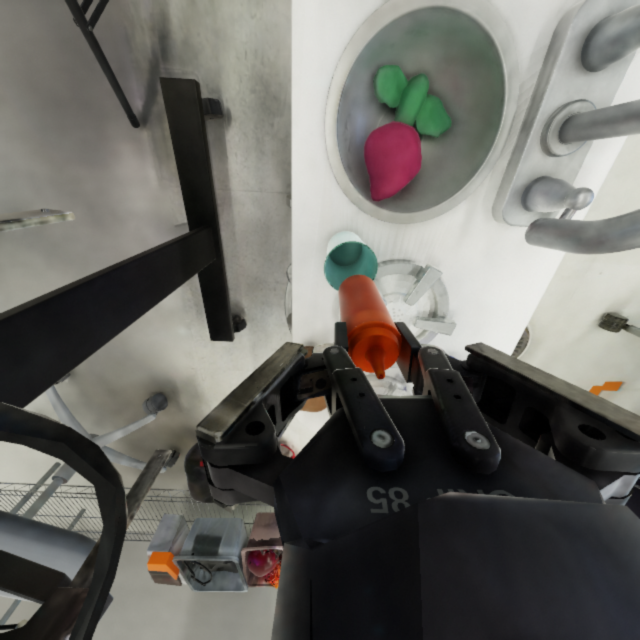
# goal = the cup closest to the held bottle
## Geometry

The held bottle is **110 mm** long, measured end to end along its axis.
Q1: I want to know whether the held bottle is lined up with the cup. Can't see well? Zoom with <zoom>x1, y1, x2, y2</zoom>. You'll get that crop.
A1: <zoom>250, 220, 460, 430</zoom>
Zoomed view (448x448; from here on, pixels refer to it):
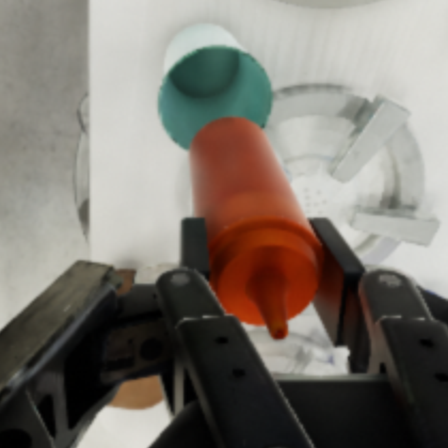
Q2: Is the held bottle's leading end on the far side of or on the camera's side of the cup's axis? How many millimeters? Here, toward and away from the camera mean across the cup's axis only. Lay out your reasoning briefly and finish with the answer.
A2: Leading end at (228, 154), cup at (215, 104)
Gap along the axis ≈ 8.3 mm
Pushed straight in, it lands at (226, 146)
Its miss has a component of 43.9 px away from the camera
Scale that way ≈ 2.24 px/mm
Offset = 43.9 / 2.24 = 19.6 mm
Answer: far side, 19.6 mm
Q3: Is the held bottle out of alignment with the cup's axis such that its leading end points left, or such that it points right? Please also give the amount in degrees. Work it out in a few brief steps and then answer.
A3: Leading end at (228, 154)
50 mm back along its center line: (245, 213)
If it were straight, that would be at (246, 214)
The difference has a component of 0.2 px left
At about 3.05 px/mm, that's 0.2 / 3.05 = 0.1 mm
Its back end leans asin(0.1 / 50) = 0° that way
Answer: 0°
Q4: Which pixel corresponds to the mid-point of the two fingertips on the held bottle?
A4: (252, 245)
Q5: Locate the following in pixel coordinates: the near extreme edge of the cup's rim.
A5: (199, 51)
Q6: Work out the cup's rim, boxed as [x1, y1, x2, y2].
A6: [160, 48, 269, 154]
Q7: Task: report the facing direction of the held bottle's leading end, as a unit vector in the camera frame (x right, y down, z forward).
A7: [0.02, -0.49, 0.87]
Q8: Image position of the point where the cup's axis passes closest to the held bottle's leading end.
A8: (216, 110)
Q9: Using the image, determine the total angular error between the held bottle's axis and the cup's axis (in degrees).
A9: 1°
